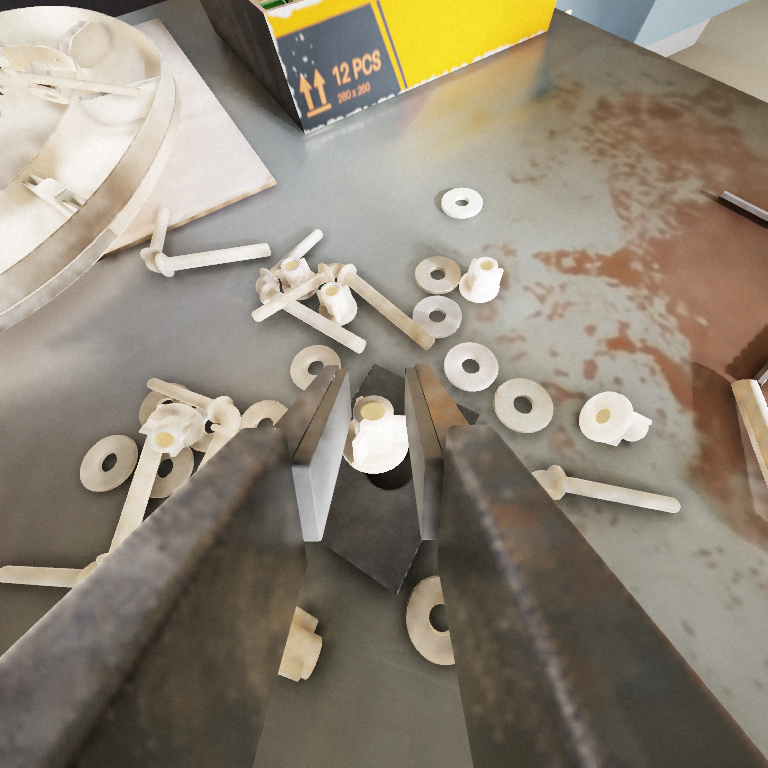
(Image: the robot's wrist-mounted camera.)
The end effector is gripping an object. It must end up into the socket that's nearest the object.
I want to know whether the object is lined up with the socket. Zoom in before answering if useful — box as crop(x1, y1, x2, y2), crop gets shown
crop(300, 400, 440, 540)
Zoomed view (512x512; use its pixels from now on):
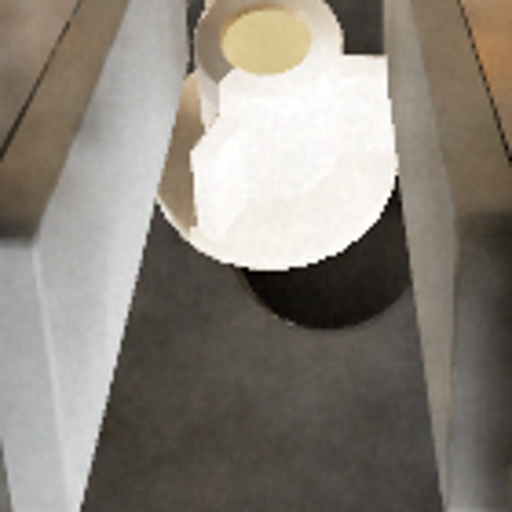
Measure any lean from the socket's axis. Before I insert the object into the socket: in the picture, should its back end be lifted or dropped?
Dropped
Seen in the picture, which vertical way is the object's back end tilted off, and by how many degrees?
Up, 22°
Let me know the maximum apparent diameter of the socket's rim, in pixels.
211 px
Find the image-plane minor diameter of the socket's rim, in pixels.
204 px
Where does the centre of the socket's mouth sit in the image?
(324, 220)
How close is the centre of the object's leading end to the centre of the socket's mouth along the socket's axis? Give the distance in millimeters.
Unclear when looking along the axis: roughly 22 to 35 mm. A side view would settle it.
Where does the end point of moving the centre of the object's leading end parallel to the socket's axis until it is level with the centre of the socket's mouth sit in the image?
(295, 192)
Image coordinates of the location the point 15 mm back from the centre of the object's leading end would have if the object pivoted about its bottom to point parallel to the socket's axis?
(256, 124)
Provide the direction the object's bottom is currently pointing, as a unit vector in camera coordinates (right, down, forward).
[0.01, 0.69, 0.72]
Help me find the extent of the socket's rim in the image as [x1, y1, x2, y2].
[222, 119, 427, 330]
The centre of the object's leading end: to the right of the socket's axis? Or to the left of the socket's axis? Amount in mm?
Left, 3.4 mm
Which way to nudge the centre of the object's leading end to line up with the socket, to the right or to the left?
Right
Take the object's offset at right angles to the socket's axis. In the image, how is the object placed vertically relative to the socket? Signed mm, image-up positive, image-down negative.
+3.4 mm
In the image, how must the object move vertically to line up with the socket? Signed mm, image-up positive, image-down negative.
-3.4 mm
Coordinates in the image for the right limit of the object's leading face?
(396, 157)
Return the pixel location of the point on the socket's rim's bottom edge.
(324, 330)
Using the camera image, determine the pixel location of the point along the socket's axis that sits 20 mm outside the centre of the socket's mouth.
(313, 198)
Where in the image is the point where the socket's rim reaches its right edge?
(427, 219)
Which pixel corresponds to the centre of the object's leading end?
(274, 155)
